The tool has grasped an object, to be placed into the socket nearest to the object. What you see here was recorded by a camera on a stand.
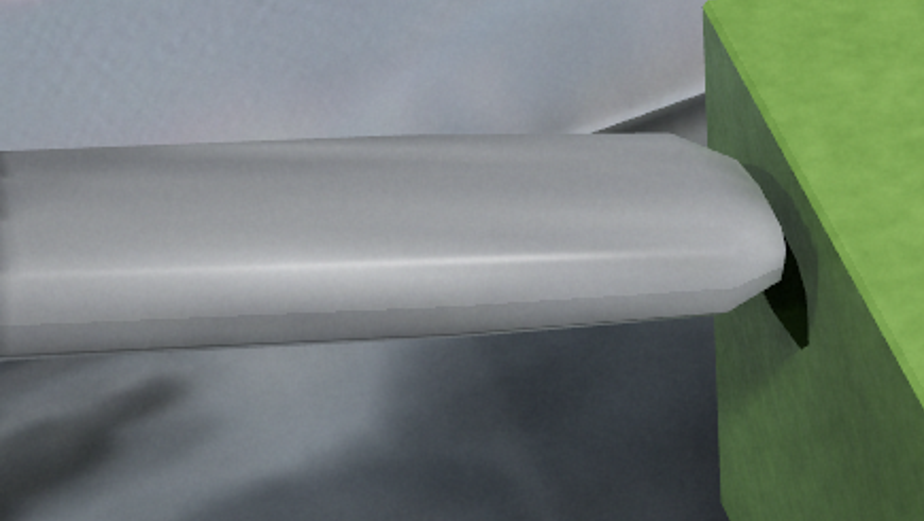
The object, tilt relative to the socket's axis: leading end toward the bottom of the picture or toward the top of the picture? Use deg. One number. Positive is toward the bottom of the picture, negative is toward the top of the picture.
9

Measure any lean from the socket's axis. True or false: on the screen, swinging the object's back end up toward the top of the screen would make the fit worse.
True

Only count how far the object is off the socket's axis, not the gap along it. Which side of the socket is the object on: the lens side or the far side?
the lens side

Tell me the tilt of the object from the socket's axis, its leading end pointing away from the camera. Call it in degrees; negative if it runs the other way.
7
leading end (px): (766, 219)
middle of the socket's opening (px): (768, 254)
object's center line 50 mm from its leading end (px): (105, 247)
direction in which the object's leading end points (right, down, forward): [0.90, -0.04, 0.44]
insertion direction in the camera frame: [0.92, -0.20, 0.33]
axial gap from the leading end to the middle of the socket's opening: 3.0 mm
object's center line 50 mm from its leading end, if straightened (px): (111, 358)
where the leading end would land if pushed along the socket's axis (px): (802, 211)
